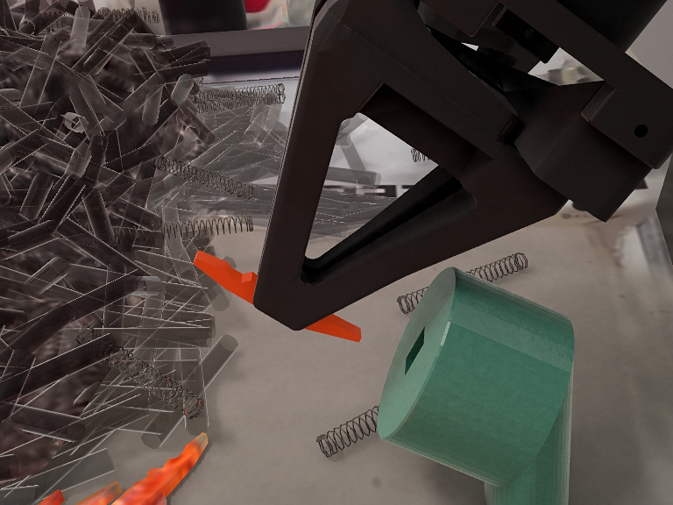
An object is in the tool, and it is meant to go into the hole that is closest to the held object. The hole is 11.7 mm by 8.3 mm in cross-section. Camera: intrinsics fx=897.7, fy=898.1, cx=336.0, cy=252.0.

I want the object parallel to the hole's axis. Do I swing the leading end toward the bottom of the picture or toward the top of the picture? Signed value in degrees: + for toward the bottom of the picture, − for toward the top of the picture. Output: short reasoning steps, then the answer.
Leading end at x=359, y=335
30 mm back along its center line: x=259, y=286
If it were straight, that would be at x=255, y=292
The difference has a component of 7.2 px toward the top of the picture
At about 3.84 px/mm, that's 7.2 / 3.84 = 1.9 mm
Its rear end leans asin(1.9 / 30) = 4° that way, so its leading end points toward the bottom of the picture
Final answer: -4

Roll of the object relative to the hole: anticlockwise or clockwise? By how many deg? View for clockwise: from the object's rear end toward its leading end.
anticlockwise, 8°

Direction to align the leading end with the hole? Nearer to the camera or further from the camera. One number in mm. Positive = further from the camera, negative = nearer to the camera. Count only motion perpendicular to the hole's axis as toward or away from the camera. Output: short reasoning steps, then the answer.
Leading end at x=359, y=335, hole at x=414, y=351
Gap along the axis ≈ 14.3 mm
Pushed straight in, it lands at x=408, y=356
Its miss has a component of 4.0 px further from the camera
Scale that way ≈ 0.79 px/mm
Offset = 4.0 / 0.79 = 5.1 mm
Final answer: -5.1

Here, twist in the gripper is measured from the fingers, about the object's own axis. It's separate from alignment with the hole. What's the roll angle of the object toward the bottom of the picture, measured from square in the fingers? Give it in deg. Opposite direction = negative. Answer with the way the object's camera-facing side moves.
-1

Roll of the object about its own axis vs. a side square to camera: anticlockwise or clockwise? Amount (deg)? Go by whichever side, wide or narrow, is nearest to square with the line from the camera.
clockwise, 24°

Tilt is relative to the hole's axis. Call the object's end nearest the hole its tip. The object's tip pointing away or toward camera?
away

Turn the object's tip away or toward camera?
toward
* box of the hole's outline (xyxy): [404, 325, 424, 376]
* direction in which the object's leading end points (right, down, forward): [0.87, 0.45, 0.22]
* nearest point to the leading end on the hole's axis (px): x=364, y=330
